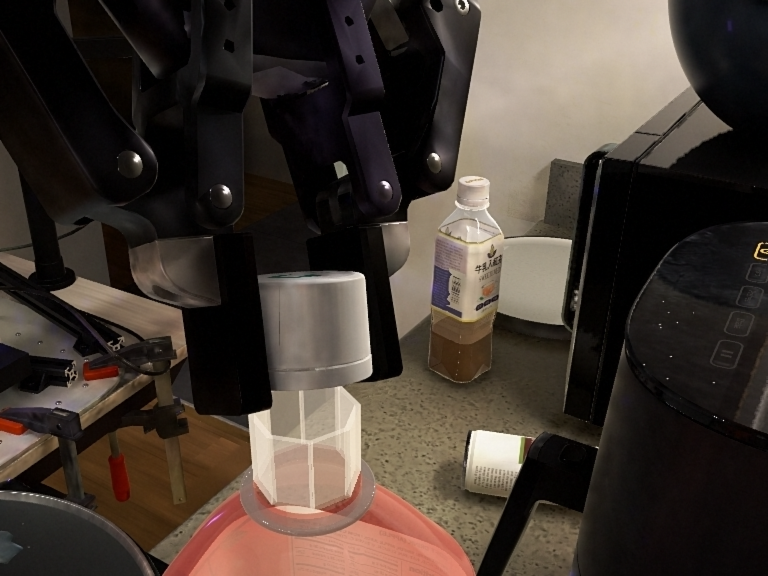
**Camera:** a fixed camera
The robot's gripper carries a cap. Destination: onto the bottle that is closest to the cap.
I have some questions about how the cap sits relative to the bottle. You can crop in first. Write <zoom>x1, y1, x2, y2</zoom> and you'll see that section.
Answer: <zoom>190, 240, 470, 520</zoom>
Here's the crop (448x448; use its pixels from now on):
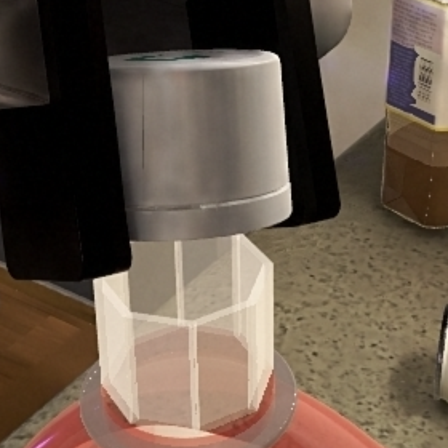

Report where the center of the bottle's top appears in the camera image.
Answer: (183, 271)

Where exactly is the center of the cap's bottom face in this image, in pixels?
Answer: (181, 218)

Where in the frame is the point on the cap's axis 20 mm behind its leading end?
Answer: (173, 78)

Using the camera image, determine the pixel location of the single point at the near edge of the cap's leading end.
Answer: (180, 242)

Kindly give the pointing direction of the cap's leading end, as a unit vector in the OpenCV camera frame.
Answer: [0.05, 0.99, 0.10]

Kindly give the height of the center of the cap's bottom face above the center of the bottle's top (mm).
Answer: 9.4 mm

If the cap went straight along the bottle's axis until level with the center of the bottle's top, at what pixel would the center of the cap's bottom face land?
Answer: (182, 272)

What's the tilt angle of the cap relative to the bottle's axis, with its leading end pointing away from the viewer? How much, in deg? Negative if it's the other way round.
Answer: -22

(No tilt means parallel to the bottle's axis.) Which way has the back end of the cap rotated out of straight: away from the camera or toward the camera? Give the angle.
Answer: Away from the camera, 22°

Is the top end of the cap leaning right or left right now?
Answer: Left
